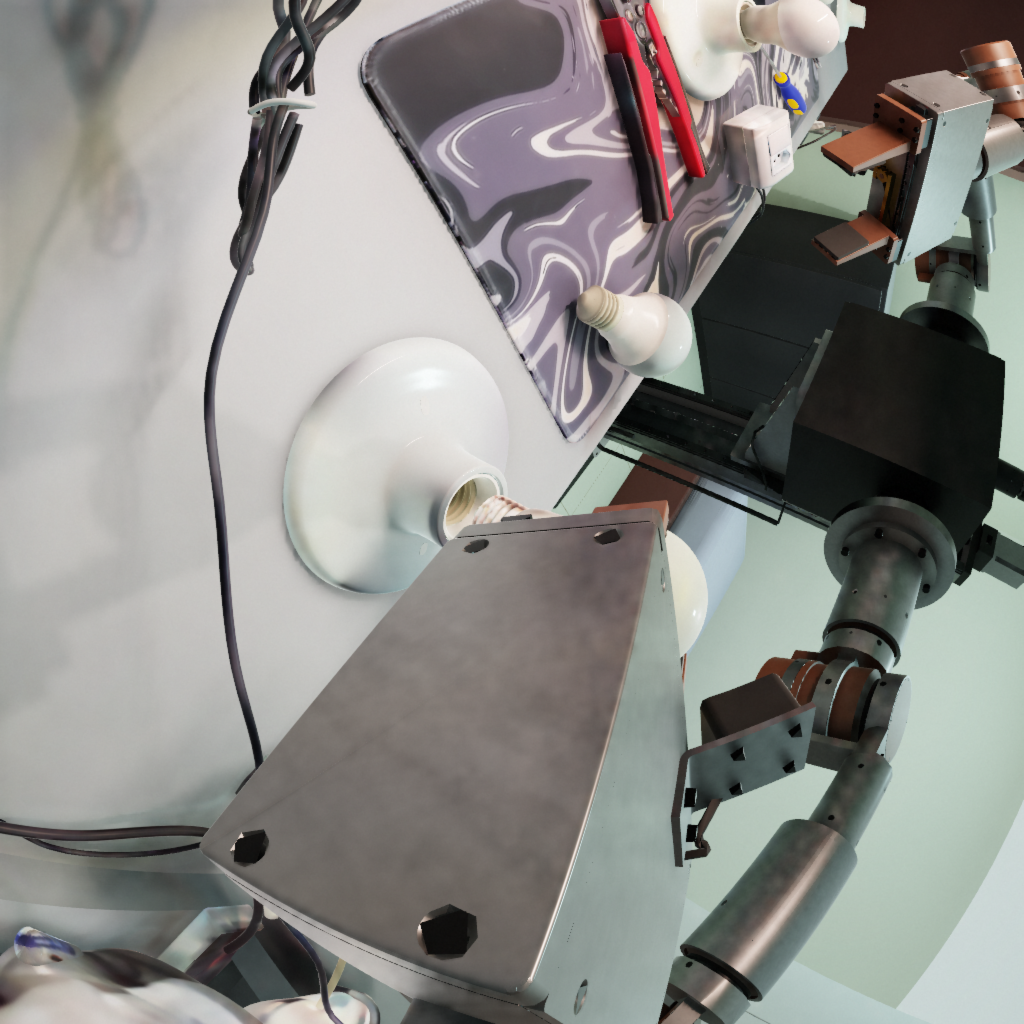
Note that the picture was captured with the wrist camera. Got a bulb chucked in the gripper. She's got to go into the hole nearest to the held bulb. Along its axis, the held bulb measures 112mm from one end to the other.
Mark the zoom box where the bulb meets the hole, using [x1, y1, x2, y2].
[380, 420, 540, 580]
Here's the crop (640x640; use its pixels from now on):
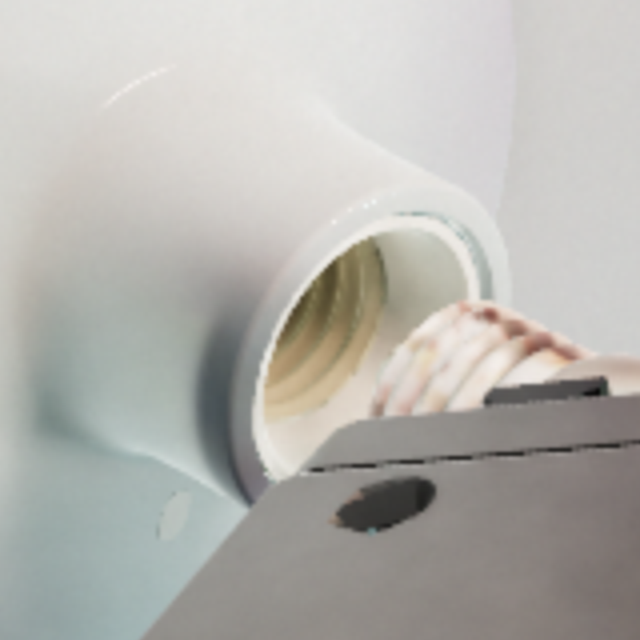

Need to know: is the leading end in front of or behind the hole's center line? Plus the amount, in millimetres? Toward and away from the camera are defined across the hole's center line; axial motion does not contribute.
0 mm

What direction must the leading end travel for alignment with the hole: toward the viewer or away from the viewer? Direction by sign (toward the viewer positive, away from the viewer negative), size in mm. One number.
0

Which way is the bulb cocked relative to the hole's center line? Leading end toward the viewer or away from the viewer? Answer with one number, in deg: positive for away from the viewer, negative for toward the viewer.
-1

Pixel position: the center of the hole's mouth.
[379, 365]

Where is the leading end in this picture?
[396, 375]

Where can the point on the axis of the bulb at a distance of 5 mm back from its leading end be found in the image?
[427, 392]

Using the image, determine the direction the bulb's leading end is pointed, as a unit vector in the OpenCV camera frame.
[-0.74, -0.40, 0.55]

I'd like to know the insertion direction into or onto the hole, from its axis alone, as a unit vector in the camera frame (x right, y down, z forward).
[-0.73, -0.39, 0.57]

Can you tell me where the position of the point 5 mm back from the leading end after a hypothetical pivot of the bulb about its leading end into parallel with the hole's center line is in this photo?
[426, 392]

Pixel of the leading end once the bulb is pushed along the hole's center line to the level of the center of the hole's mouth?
[380, 365]
